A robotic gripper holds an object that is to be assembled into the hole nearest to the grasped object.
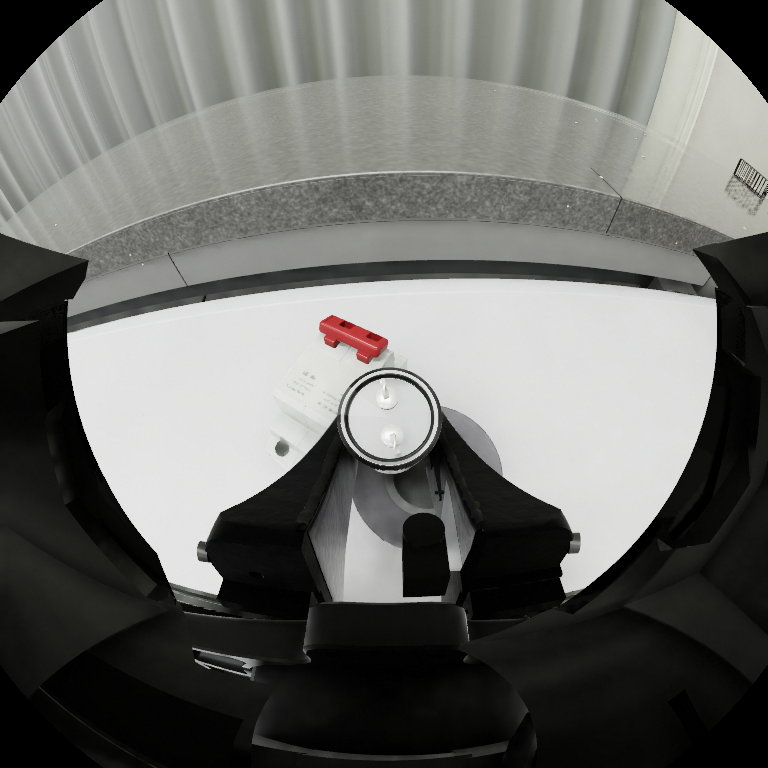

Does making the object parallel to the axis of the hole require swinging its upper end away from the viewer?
Yes

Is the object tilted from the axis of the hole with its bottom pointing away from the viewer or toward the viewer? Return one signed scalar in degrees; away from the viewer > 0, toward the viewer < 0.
12

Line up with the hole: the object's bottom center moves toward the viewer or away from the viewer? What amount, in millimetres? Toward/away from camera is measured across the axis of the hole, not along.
Toward, 7.7 mm

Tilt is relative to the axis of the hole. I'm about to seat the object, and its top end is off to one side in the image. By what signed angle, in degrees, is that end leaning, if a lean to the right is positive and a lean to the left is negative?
2°
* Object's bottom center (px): (390, 438)
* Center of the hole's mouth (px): (427, 474)
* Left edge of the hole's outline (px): (393, 469)
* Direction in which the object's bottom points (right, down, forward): [0.03, 0.29, 0.96]
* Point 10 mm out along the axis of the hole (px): (430, 468)

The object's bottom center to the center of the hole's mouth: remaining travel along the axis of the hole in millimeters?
Can't tell exactly when looking along the axis: probably 8 to 24 mm. A look from the side would help.
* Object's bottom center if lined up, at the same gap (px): (432, 462)
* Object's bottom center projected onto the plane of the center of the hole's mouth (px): (391, 452)
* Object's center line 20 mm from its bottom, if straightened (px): (390, 418)
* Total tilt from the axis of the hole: 13 degrees
